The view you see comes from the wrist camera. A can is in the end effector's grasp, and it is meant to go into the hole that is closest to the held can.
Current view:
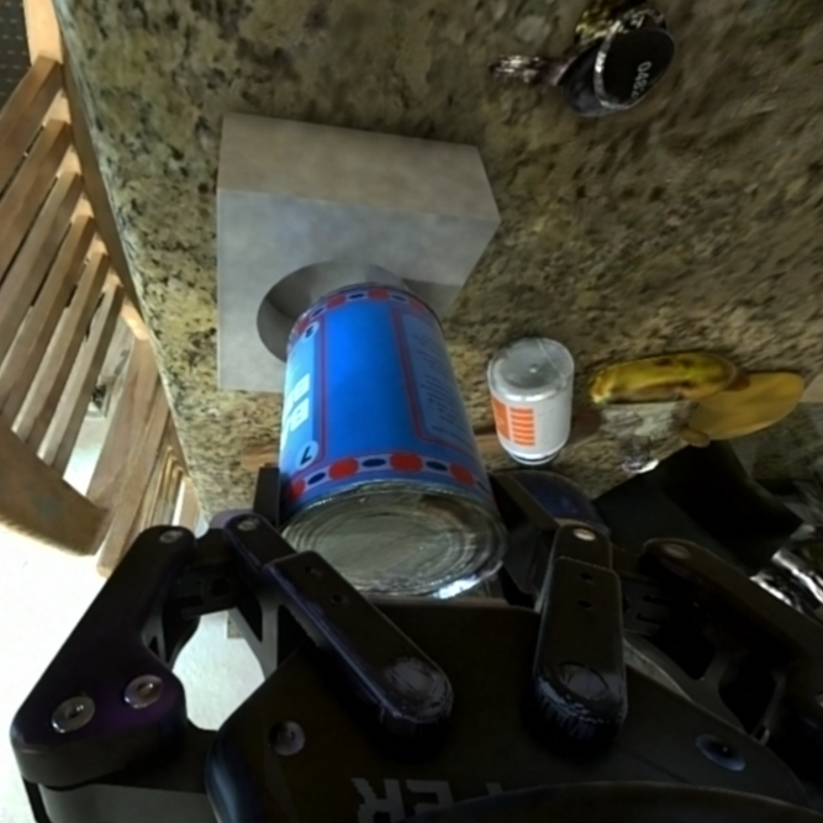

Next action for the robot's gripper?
Tilt the can's back end 16° away from the camera, pivoting on its leading end. Move the can 13 mm left and 7 mm towards the camera. Then slide it straight in.
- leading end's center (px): (363, 355)
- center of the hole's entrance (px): (334, 324)
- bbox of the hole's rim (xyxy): [256, 260, 414, 372]
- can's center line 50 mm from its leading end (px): (371, 427)
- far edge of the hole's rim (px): (340, 371)
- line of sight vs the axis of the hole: 47°
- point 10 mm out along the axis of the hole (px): (335, 340)
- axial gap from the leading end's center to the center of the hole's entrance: 15 mm
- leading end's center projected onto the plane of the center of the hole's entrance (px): (361, 331)
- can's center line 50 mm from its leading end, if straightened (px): (373, 446)
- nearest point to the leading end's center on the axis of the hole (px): (336, 349)
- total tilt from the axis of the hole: 16°
